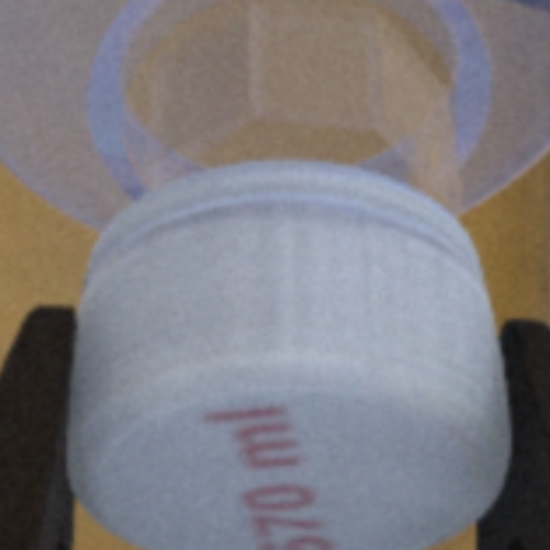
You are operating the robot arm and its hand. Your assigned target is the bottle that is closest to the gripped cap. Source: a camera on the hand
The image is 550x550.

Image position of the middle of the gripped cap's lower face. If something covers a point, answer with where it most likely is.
[282, 283]

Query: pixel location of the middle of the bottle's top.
[295, 233]

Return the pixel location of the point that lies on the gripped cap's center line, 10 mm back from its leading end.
[284, 389]

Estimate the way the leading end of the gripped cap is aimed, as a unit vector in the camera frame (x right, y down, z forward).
[0.00, -0.76, 0.65]

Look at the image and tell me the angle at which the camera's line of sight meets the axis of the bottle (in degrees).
44°

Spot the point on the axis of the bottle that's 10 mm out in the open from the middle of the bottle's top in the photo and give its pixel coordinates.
[299, 323]

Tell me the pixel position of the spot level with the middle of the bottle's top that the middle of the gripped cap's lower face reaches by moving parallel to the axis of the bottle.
[282, 252]

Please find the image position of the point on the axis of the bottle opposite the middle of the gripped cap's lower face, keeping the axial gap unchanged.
[297, 264]

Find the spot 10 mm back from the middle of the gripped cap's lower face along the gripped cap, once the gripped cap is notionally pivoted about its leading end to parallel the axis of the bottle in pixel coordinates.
[285, 378]

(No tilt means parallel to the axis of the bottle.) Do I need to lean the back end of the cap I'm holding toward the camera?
Yes.

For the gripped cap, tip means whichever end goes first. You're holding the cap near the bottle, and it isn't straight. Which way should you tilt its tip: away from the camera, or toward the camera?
away

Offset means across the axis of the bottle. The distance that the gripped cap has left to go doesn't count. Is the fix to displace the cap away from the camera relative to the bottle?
No

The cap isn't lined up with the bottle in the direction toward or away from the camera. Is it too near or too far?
Too far
